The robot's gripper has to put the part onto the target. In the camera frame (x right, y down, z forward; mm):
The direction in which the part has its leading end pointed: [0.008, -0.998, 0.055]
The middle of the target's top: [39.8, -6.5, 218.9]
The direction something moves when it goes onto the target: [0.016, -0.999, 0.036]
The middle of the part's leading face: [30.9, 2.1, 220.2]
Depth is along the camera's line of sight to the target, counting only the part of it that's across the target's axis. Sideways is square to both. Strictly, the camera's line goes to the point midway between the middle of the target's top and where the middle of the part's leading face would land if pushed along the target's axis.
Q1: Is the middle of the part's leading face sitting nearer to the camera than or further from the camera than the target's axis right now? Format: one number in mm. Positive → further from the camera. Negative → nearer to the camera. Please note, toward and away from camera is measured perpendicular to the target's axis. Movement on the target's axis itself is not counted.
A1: 0.2
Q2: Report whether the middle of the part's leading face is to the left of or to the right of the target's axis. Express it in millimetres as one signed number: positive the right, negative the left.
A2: -8.9
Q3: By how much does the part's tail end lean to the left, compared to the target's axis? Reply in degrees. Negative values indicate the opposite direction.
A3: -1
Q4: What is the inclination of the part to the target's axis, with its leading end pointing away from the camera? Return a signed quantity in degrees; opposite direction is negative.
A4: 1
